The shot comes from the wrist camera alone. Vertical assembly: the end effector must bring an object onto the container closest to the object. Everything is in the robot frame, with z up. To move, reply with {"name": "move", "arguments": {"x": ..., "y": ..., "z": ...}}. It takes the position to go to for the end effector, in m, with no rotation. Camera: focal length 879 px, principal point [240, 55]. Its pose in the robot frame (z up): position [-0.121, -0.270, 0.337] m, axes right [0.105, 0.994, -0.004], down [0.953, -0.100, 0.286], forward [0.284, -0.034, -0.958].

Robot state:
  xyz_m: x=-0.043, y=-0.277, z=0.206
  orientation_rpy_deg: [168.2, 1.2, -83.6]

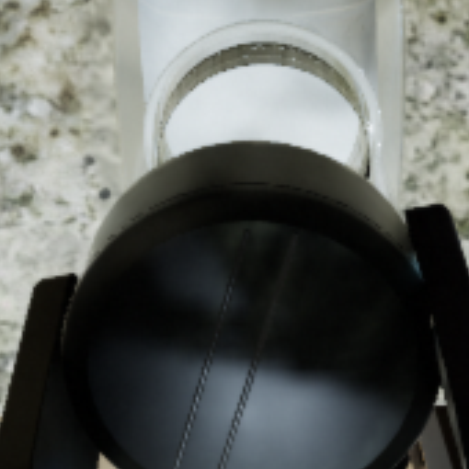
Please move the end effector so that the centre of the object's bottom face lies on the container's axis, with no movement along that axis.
{"name": "move", "arguments": {"x": -0.044, "y": -0.274, "z": 0.206}}

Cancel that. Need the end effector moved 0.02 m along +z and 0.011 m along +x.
{"name": "move", "arguments": {"x": -0.032, "y": -0.277, "z": 0.226}}
